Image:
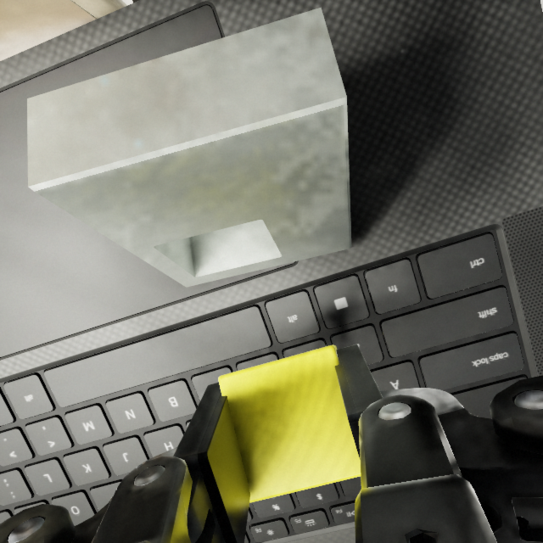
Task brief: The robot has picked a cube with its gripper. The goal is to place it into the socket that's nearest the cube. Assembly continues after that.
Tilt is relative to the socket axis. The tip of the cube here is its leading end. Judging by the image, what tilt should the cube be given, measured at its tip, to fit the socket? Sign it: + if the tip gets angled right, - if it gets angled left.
5°

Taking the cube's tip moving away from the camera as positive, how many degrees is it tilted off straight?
-6°

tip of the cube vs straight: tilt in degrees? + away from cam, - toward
-6°

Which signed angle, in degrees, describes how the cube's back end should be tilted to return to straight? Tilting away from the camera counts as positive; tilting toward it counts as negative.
-6°

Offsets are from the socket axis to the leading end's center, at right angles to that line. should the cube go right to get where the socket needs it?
no
